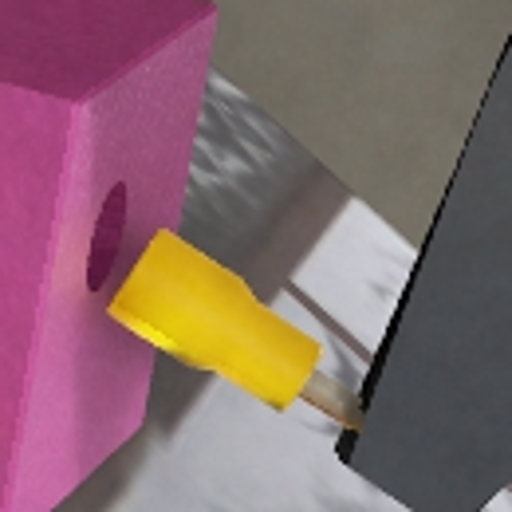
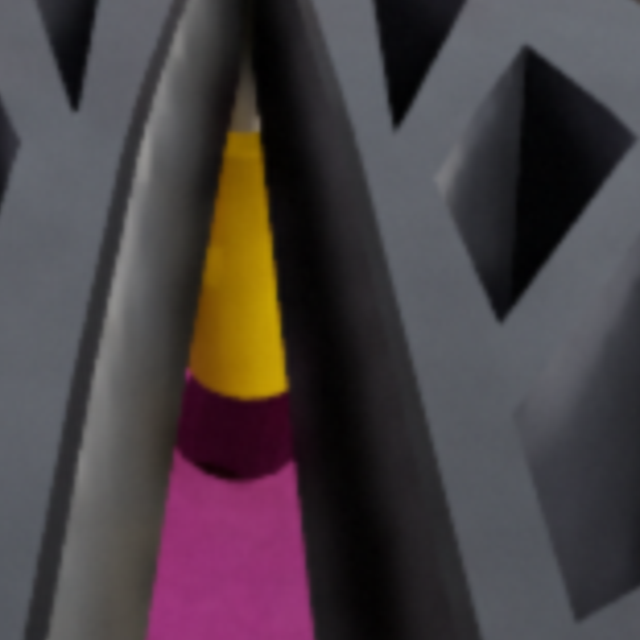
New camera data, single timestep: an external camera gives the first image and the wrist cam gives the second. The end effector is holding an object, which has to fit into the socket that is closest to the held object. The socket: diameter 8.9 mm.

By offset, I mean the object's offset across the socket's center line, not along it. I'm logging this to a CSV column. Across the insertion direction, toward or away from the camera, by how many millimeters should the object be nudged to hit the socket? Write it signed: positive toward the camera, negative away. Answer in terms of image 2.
2

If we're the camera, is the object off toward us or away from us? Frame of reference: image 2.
away from us

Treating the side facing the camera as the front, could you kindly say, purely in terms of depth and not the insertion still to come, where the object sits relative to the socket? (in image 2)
Behind it

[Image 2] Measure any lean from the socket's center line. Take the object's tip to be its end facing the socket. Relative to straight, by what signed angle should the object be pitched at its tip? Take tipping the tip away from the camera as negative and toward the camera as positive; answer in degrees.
-19°

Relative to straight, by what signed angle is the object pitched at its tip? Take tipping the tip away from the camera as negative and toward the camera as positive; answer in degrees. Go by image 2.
+19°

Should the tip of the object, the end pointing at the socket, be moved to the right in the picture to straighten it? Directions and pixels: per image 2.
No
